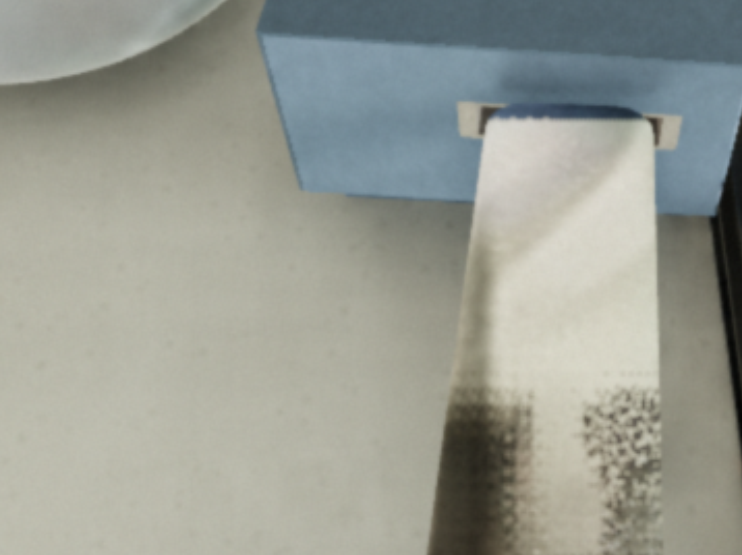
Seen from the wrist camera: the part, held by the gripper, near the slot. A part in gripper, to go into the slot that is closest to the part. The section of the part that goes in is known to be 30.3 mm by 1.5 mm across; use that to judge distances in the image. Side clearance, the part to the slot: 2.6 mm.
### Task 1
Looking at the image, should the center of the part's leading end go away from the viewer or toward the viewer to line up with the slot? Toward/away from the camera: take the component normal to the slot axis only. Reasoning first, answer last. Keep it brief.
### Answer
Leading end at [570, 107], slot at [569, 127]
Gap along the axis ≈ 4.1 mm
Pushed straight in, it lands at [571, 92]
Its miss has a component of 34.9 px toward the viewer
Scale that way ≈ 4.68 px/mm
Offset = 34.9 / 4.68 = 7.5 mm
Answer: Away

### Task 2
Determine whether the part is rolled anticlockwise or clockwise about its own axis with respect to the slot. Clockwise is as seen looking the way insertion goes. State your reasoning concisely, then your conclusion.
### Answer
Across its leading end, its midline runs from [504, 104] to [637, 109]
Matched to the slot, that would run from [504, 102] to [637, 111]
So it's rolled about 2° anticlockwise
Answer: Anticlockwise

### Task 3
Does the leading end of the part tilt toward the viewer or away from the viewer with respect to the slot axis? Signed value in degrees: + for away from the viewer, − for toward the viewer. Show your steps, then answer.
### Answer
If it were straight, the part would be seen about 37° from end-on
It's seen about 38° from end-on
Its rear end leans 38 - 37 = 1° away from the viewer, so its leading end points toward the viewer
Answer: -1

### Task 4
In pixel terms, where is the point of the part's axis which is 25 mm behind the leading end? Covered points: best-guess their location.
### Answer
[565, 206]

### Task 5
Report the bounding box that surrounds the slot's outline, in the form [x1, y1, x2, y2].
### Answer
[476, 105, 663, 147]

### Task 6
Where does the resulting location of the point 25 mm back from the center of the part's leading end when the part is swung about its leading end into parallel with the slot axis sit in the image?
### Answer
[566, 204]

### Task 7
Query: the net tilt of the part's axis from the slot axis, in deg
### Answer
1

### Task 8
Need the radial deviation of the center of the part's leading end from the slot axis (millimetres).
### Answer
7.5
